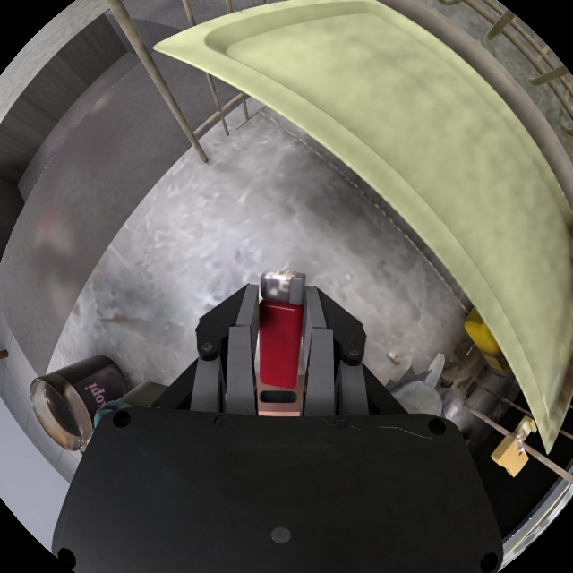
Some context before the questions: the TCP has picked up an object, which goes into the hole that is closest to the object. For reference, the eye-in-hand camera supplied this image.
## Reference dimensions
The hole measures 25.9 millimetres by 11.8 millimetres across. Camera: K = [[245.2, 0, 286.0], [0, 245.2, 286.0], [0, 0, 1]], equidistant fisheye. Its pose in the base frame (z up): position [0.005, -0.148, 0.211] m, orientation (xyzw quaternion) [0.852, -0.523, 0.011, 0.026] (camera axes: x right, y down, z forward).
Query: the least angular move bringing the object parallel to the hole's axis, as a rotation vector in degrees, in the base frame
[0, -1, 1]

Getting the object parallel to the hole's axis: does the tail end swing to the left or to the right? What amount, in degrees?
1 degree left

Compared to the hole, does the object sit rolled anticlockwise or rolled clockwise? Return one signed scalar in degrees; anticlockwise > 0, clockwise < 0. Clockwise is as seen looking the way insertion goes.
-14

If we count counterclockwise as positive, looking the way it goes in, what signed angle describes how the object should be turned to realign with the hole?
14°

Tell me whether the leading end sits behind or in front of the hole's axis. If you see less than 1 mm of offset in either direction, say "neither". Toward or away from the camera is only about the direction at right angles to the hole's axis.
In front

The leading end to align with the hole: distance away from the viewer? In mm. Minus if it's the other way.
6.4

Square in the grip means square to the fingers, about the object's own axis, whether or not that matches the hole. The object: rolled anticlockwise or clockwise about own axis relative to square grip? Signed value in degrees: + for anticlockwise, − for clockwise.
-13

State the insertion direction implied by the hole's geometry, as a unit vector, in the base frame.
[-0.84, -0.40, -0.35]

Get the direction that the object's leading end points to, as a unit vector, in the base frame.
[-0.85, -0.39, -0.34]
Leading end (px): [278, 383]
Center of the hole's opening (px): [278, 396]
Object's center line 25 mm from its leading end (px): [279, 354]
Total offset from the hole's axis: 6.4 mm
